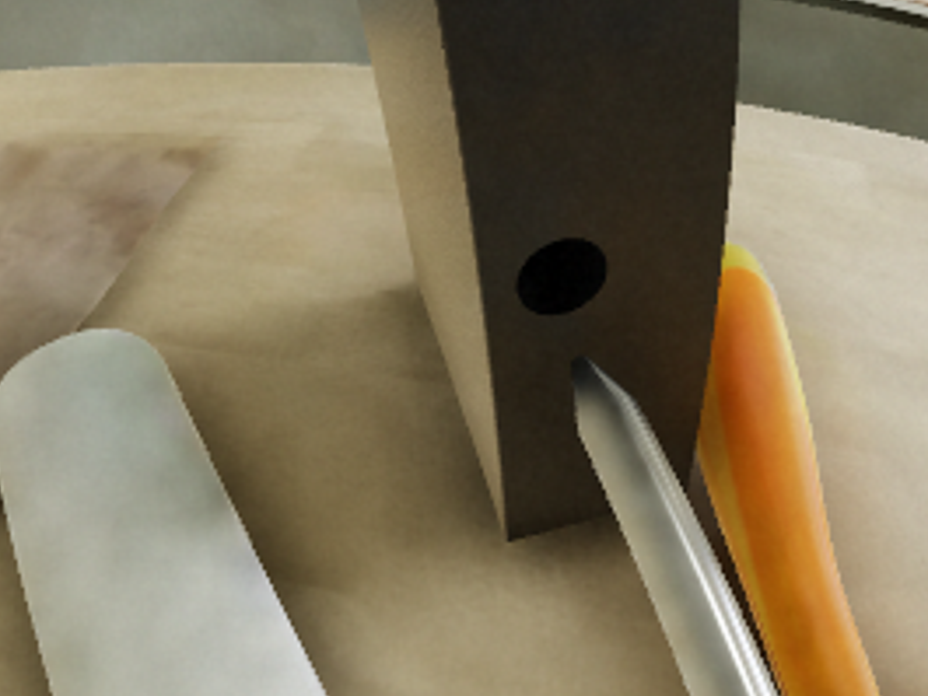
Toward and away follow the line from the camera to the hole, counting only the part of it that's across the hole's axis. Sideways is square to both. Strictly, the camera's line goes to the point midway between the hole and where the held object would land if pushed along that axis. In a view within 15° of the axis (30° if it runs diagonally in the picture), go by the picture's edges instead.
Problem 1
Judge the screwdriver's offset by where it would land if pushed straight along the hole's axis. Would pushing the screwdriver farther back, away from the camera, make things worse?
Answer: Yes
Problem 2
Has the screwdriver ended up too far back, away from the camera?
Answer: Yes
